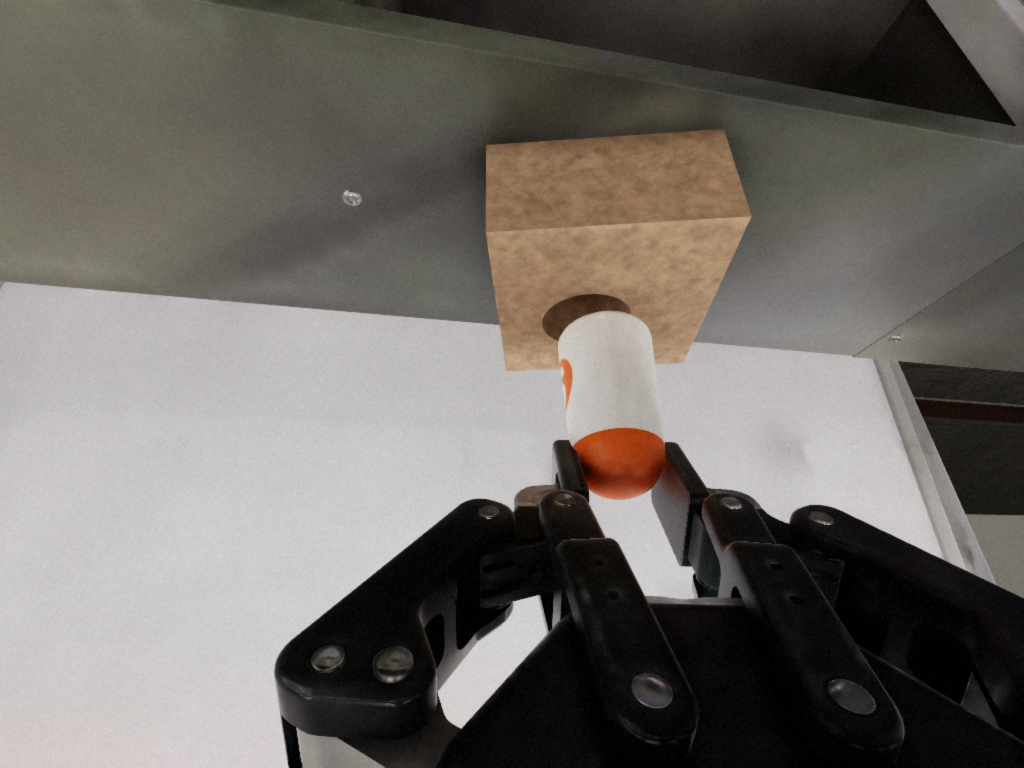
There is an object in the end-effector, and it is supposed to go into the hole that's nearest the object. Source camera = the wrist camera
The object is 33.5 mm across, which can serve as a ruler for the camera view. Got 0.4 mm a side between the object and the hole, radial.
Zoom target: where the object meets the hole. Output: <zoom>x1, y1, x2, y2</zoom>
<zoom>410, 130, 840, 560</zoom>
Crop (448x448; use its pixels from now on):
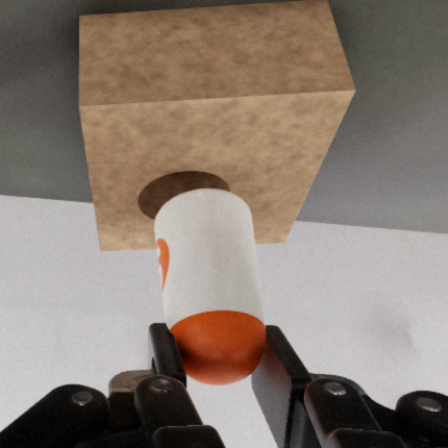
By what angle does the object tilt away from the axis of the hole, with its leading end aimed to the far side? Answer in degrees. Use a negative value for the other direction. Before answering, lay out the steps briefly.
If it were straight, the object would be seen about 58° from end-on
It's seen about 50° from end-on
Its back end leans 58 - 50 = 8° to the near side, so its leading end points to the far side
=> 8
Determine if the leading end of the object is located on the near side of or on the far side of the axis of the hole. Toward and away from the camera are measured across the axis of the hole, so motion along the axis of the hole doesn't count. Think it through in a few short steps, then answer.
Leading end at (201, 218), hole at (183, 199)
Gap along the axis ≈ 12.7 mm
Pushed straight in, it lands at (198, 188)
Its miss has a component of 9.0 px to the near side
Scale that way ≈ 1.55 px/mm
Offset = 9.0 / 1.55 = 5.8 mm
=> near side
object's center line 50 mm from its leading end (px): (217, 345)
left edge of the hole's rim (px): (138, 205)
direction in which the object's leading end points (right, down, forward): [0.01, -0.81, 0.59]
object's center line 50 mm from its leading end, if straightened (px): (217, 355)
